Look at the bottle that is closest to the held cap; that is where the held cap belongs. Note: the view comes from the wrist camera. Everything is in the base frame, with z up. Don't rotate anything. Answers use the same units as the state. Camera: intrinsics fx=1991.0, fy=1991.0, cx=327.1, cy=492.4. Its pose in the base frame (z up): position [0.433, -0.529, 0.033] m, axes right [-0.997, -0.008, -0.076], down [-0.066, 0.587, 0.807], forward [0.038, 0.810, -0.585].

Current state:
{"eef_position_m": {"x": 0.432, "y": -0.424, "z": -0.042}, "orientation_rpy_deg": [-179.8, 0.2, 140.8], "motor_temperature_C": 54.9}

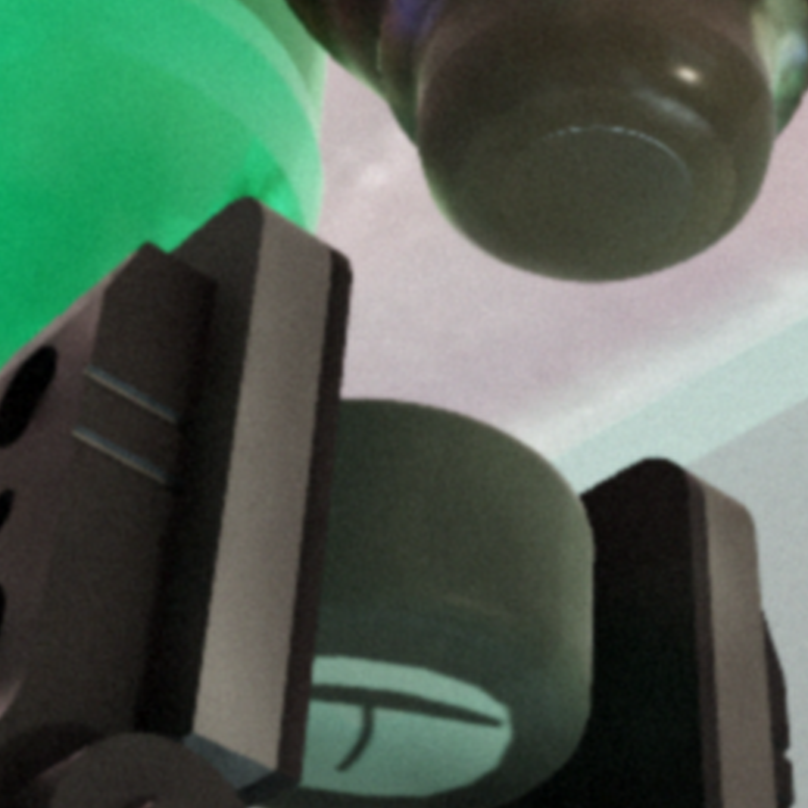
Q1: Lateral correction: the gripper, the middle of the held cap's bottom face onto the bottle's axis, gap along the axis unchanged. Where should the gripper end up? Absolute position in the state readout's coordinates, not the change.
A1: {"x": 0.418, "y": -0.428, "z": -0.042}
